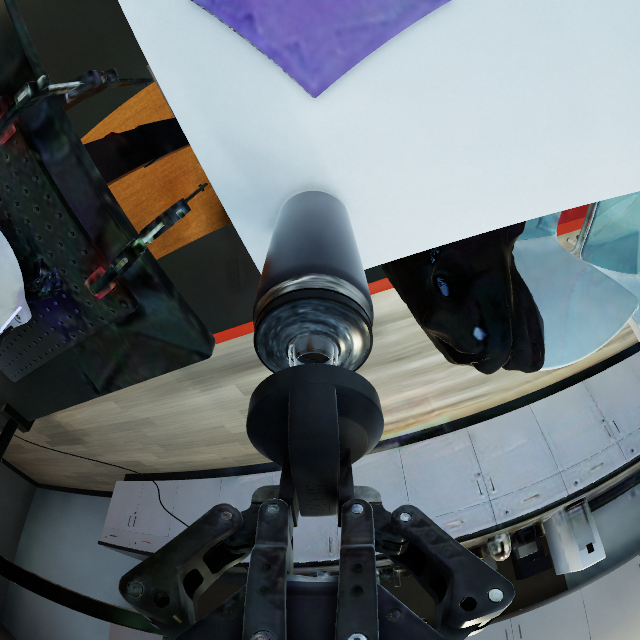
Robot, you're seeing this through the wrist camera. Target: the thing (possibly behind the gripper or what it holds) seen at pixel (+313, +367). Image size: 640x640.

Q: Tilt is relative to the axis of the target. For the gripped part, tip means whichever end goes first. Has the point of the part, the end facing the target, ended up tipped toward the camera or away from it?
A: Away from it
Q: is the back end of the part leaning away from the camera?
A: no
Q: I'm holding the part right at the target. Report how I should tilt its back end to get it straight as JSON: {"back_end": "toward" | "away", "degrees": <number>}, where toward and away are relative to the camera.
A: {"back_end": "away", "degrees": 7}
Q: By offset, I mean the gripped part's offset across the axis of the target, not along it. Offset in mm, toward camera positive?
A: -13.3 mm
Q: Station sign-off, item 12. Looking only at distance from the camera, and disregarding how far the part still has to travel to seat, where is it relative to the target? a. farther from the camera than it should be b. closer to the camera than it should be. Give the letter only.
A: a
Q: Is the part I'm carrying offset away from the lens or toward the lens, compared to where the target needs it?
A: It's offset away from the lens.
